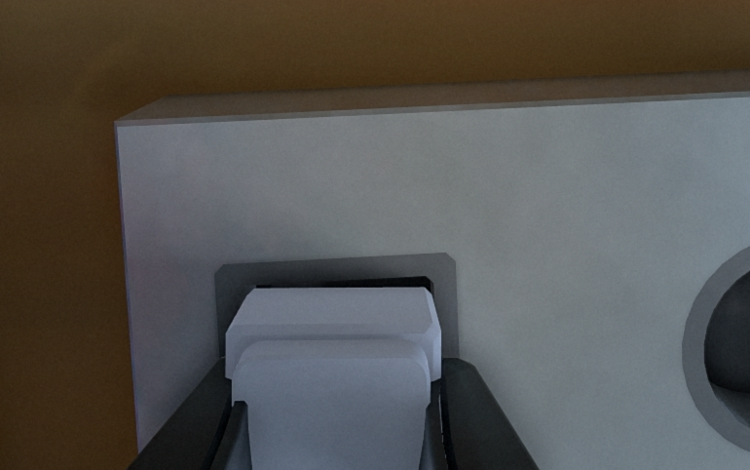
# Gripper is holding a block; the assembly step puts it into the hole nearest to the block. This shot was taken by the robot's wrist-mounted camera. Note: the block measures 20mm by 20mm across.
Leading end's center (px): (339, 378)
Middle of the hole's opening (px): (341, 374)
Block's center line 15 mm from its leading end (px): (333, 429)
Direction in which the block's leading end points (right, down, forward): [-0.07, -0.01, 1.00]
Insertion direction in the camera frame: [-0.05, -0.09, 0.99]
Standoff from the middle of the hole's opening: 1.8 mm
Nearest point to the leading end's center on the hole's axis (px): (340, 381)
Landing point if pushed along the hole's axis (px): (340, 372)
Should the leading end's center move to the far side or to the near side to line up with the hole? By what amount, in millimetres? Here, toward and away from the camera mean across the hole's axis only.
0.3 mm to the far side
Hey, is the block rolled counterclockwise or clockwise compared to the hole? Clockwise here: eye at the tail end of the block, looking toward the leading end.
Clockwise
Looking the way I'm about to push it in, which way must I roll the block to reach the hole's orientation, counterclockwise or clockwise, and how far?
Counterclockwise, 3°.
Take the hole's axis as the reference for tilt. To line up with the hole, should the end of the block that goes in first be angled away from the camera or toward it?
toward
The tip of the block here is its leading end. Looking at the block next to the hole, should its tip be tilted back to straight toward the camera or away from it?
Its tip should be tilted back toward the camera.
